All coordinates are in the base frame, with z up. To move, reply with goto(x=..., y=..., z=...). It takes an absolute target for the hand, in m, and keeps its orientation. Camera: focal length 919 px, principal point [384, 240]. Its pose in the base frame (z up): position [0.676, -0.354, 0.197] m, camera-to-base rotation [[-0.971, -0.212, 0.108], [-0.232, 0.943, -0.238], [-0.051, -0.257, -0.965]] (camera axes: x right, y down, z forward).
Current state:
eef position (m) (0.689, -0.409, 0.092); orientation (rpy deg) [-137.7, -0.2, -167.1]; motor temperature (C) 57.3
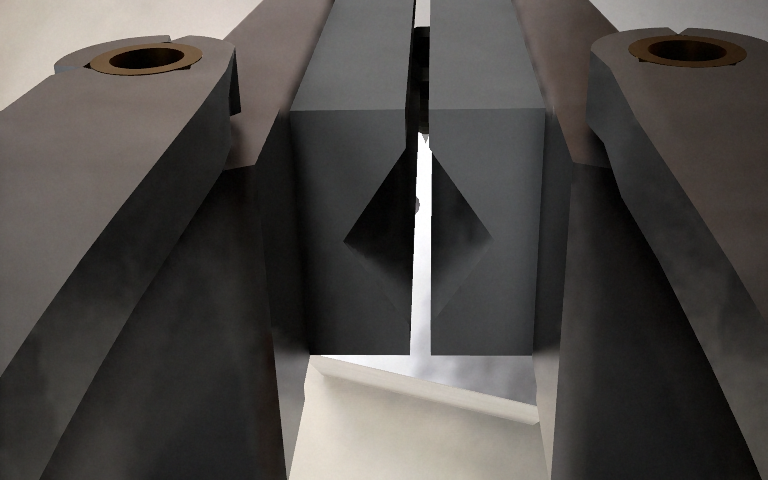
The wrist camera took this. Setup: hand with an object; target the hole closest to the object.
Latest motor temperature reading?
57.3 C
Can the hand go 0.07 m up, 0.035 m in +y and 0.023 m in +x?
goto(x=0.712, y=-0.374, z=0.162)
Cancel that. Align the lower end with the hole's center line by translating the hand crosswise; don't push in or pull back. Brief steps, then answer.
Now at (0.689, -0.409, 0.092)
Move by (0.004, 0.001, 0.000)
x: 0.689 + 0.004 = 0.693
y: -0.409 + 0.001 = -0.408
z: 0.092 + 0.000 = 0.092
Final answer: goto(x=0.693, y=-0.408, z=0.092)
